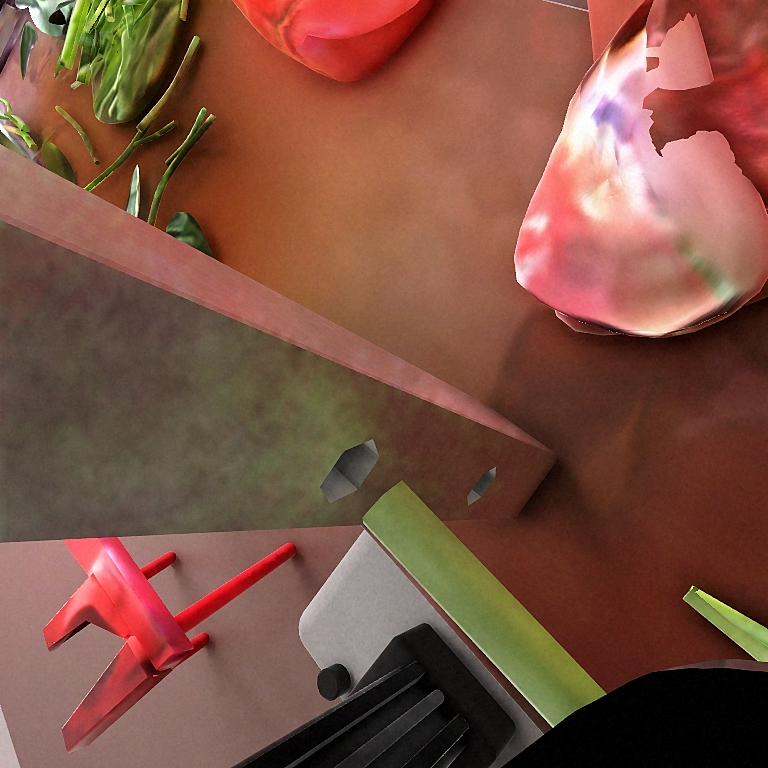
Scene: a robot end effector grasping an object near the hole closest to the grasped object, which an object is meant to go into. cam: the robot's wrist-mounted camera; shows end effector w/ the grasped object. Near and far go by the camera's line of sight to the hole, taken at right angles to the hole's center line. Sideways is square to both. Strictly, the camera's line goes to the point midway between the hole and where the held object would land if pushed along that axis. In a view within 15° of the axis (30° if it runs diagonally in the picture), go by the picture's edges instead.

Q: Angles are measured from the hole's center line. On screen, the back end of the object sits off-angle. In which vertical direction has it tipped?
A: Down

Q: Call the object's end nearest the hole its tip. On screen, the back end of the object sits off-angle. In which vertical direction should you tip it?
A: Up

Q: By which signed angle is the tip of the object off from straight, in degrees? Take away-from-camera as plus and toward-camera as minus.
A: -15°
